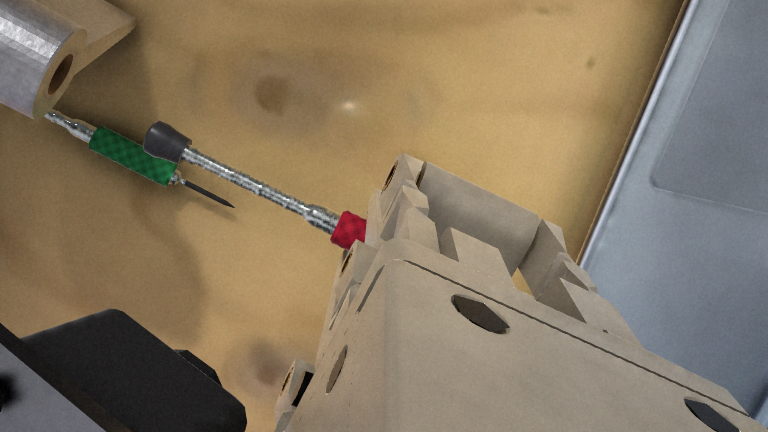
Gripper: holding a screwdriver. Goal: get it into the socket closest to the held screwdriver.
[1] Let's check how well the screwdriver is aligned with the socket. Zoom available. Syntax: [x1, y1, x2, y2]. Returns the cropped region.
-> [0, 0, 310, 310]
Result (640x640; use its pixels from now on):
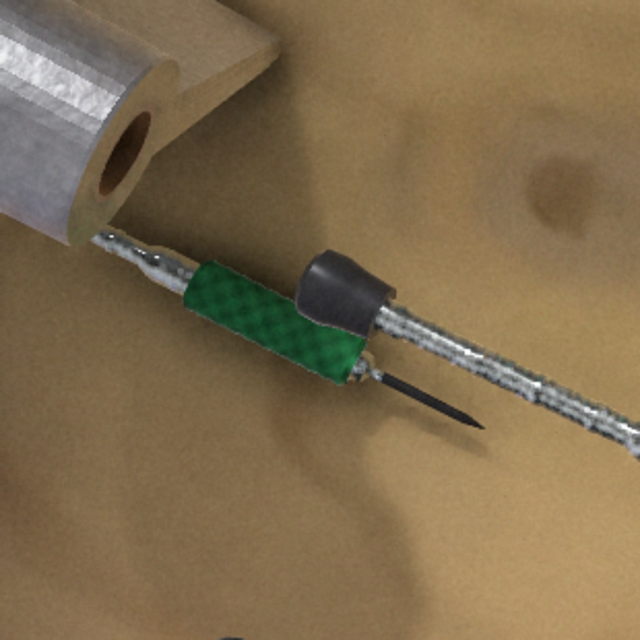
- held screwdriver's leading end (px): (310, 278)
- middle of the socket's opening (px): (125, 153)
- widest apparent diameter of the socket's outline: 96 px
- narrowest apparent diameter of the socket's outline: 24 px
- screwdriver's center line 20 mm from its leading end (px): (454, 348)
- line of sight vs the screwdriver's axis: 74 degrees
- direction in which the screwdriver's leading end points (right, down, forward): [-0.90, -0.44, -0.06]
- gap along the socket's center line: 27.3 mm
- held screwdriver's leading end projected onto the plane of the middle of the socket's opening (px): (99, 168)
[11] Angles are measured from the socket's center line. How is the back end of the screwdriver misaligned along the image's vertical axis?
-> Tilted up
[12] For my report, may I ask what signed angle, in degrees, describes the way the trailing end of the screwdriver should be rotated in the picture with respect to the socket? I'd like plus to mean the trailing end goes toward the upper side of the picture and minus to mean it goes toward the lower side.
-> -2°
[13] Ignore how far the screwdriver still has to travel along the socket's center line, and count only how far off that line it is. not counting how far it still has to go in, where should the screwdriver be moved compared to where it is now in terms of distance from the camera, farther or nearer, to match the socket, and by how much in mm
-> farther, 7.2 mm
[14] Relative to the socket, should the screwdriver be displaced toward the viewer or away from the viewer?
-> Away from the viewer
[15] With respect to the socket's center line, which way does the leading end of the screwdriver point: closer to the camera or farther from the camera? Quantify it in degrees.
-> 11 degrees farther
